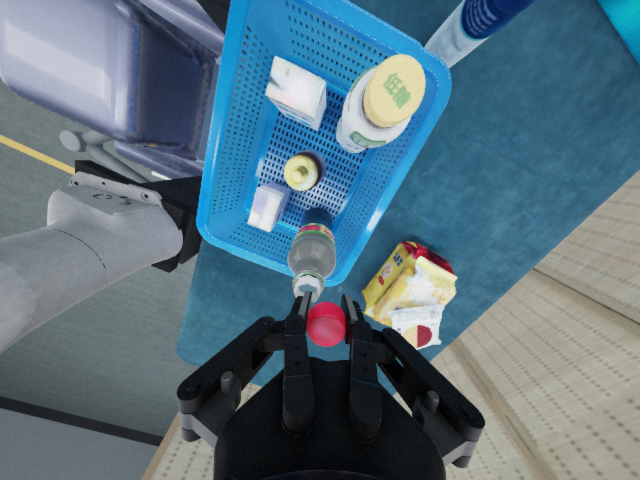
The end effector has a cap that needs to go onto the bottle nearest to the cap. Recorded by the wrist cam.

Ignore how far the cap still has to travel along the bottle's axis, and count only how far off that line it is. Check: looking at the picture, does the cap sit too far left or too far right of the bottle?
Too far right
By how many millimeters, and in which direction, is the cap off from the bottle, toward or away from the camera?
3.3 mm away from the camera
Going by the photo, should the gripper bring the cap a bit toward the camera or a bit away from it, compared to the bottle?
A bit toward the camera, 3.3 mm.
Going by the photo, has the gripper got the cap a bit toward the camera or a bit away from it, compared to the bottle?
A bit away from the camera, 3.3 mm.
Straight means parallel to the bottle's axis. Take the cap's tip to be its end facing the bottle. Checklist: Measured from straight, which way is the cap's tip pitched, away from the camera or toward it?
The tip is pitched 9° away from the camera.
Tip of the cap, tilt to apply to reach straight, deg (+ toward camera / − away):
9°
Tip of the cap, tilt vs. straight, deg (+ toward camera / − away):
-9°
